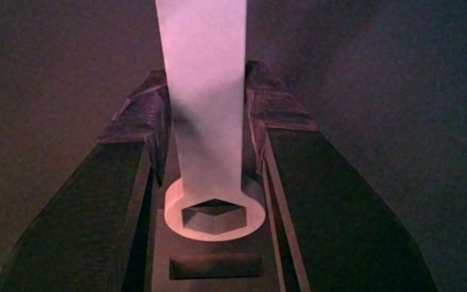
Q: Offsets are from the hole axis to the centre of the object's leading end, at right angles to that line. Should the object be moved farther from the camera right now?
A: No
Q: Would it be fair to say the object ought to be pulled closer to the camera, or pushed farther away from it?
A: pulled
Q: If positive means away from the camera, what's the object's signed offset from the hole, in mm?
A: +9.7 mm
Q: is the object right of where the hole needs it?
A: yes
